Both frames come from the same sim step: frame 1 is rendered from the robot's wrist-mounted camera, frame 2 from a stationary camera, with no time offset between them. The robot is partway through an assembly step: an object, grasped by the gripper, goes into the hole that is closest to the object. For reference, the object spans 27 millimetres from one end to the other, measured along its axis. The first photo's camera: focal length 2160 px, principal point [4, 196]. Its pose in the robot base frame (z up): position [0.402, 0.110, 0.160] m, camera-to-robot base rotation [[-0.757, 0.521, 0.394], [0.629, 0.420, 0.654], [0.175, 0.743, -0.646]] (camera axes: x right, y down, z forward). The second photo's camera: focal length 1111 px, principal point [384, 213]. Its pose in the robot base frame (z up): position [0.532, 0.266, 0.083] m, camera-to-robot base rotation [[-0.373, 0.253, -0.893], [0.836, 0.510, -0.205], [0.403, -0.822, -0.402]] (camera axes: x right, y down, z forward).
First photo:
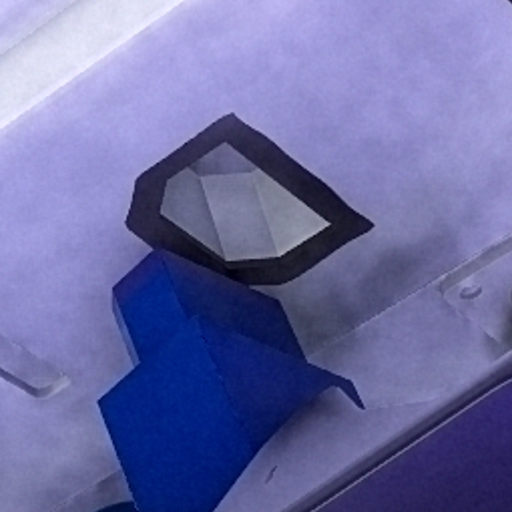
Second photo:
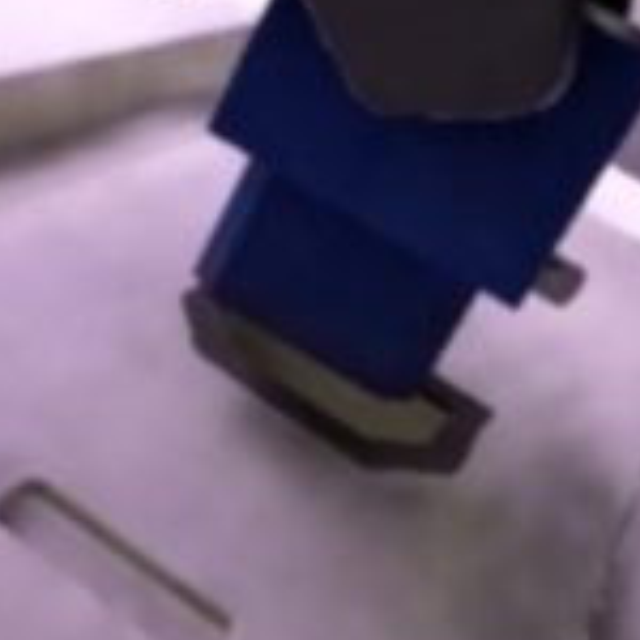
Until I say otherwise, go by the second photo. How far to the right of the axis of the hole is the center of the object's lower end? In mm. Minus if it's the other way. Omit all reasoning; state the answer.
-2.5
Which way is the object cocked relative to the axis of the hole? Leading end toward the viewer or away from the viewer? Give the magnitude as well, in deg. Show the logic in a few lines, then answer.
Leading end at [310, 326]
10 mm back along its center line: [379, 200]
If it were straight, that would be at [370, 201]
The difference has a component of 4.9 px away from the viewer
At about 6.31 px/mm, that's 4.9 / 6.31 = 0.8 mm
Its tail end leans asin(0.8 / 10) = 5° that way, so its leading end points toward the viewer
=> toward, 5°
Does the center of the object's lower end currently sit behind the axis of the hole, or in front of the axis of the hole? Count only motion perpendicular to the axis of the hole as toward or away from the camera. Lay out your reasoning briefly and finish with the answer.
The second photo: leading end at [310, 326], hole at [330, 367]
The first photo: leading end at [189, 301], hole at [240, 215]
Let g be the gap along the axis, d the offset away from the second photo's camera, and s the offset to the right in the second photo
s ≈ -2.5 mm
In the second photo it looks 1.8 mm out along the axis: 0.85 g + 0.53 d + 0.01 s = 1.8
In the first photo it looks 5.9 mm out along the axis: 0.79 g - 0.36 d + 0.5 s = 5.9
Solving: g = 6.1 mm, d = -6.4 mm
=> in front
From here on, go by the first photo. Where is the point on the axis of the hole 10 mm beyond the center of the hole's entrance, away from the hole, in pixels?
[268, 301]
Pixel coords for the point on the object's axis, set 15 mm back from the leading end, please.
[245, 432]
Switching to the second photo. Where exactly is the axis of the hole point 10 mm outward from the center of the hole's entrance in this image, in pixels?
[385, 257]
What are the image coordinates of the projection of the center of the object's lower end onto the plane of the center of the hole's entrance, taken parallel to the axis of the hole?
[276, 396]
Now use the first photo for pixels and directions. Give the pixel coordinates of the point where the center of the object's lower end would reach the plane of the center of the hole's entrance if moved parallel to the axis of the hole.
[174, 249]
